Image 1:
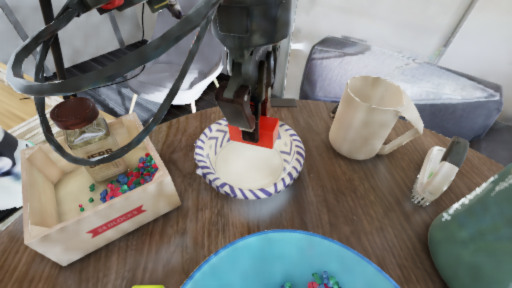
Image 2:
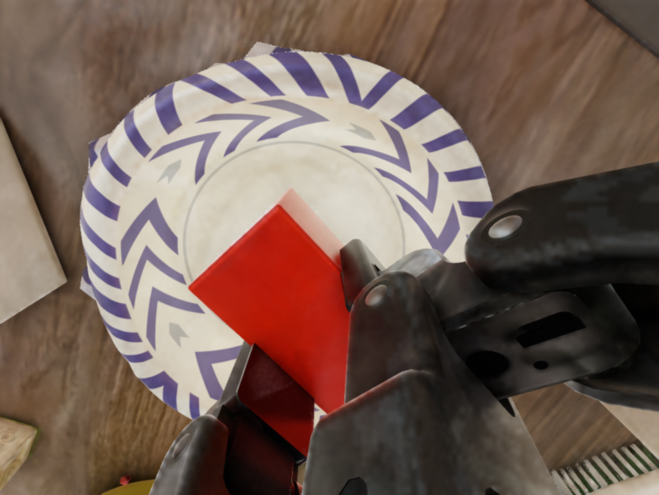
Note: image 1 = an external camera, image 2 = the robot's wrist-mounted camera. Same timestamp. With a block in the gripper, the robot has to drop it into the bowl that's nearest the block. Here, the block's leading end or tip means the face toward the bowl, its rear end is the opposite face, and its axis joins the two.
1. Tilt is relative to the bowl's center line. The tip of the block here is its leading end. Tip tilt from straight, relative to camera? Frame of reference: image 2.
3° away from the camera.

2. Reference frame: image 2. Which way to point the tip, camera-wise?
Toward the camera.

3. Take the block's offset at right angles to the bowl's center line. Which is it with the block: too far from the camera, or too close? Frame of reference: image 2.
Too close to the camera, 6 mm.

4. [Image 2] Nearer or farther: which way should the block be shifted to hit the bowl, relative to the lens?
Farther

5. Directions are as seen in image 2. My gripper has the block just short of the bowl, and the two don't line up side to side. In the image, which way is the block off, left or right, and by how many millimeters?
Right, 8 mm
